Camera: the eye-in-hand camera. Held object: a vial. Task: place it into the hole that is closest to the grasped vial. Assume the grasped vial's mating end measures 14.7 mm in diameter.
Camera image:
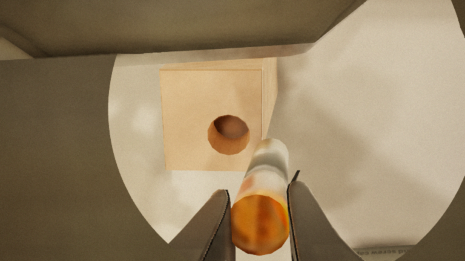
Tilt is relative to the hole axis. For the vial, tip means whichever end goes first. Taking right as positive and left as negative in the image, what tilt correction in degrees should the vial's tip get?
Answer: -4°
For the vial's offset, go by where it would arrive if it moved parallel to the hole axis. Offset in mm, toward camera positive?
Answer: -5 mm
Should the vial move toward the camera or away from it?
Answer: toward
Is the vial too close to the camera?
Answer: No.
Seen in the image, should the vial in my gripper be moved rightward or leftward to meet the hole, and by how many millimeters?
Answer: Leftward, 19 mm
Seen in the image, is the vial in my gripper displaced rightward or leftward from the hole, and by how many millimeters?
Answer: Rightward, 19 mm
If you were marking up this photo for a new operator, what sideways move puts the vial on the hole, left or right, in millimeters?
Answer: Left, 19 mm
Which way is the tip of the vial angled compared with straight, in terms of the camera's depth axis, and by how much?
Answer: Away from the camera, 8°
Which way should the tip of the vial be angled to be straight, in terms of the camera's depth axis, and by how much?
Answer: Toward the camera, 8°
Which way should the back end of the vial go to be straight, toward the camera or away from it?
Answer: Away from the camera, by 8°.
